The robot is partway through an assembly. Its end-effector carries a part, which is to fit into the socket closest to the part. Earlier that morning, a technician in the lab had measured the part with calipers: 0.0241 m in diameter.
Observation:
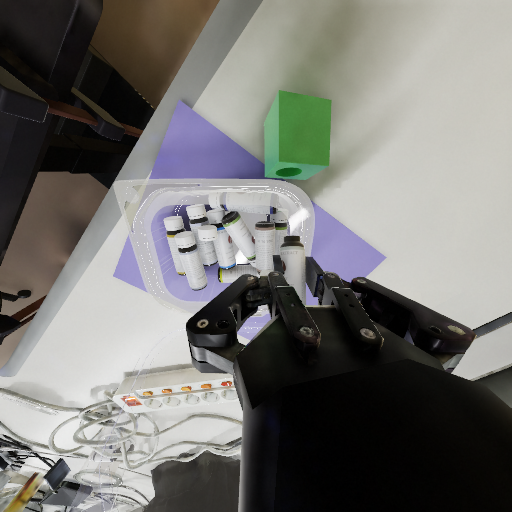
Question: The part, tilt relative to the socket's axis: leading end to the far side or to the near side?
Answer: Far side
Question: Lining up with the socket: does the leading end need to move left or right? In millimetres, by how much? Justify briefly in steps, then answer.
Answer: Leading end at [291, 237], socket at [288, 172]
Gap along the axis ≈ 61.7 mm
Pushed straight in, it lands at [292, 170]
Its miss has a component of 4.1 px right
Scale that way ≈ 1.08 px/mm
Offset = 4.1 / 1.08 = 3.8 mm
Answer: 3.8 mm left
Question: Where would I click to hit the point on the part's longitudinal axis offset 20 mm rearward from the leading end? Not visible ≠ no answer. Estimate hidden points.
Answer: [292, 257]
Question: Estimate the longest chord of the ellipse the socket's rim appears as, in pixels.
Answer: 27
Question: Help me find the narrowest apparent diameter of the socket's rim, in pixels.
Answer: 9
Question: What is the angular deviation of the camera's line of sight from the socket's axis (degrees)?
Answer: 72
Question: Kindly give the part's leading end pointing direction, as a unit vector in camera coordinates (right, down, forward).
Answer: [0.01, -0.99, 0.13]
